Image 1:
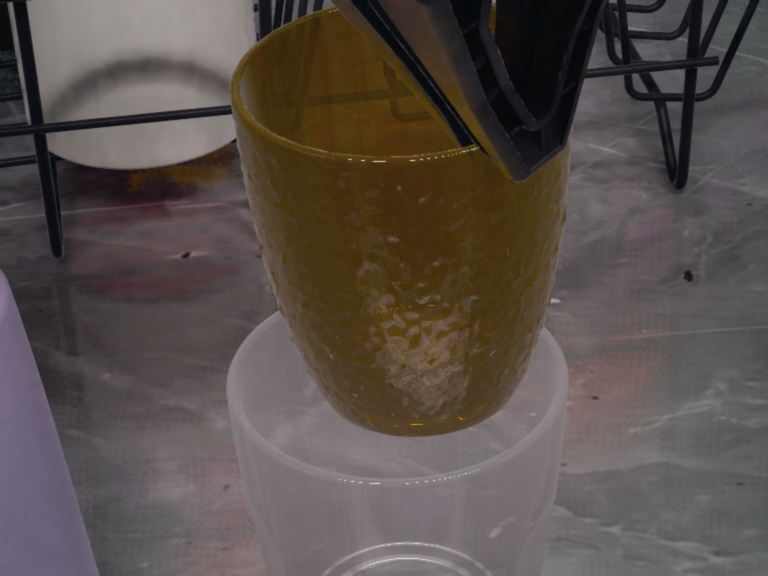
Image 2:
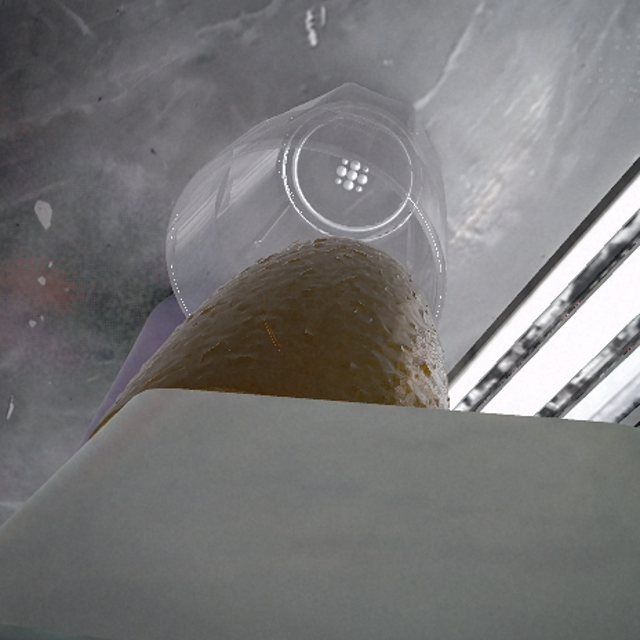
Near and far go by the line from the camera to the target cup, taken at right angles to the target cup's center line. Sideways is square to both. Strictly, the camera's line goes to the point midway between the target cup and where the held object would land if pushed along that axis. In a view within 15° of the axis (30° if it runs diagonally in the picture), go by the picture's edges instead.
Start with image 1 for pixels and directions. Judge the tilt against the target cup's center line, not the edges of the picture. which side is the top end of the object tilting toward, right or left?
left

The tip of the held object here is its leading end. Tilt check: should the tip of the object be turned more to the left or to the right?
left

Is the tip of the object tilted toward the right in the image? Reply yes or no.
yes

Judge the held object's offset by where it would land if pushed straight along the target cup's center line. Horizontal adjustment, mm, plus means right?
-5.6 mm

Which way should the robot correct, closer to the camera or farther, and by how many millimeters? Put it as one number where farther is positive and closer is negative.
+13.0 mm

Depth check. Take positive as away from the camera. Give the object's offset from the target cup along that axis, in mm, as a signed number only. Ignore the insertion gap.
-13.0
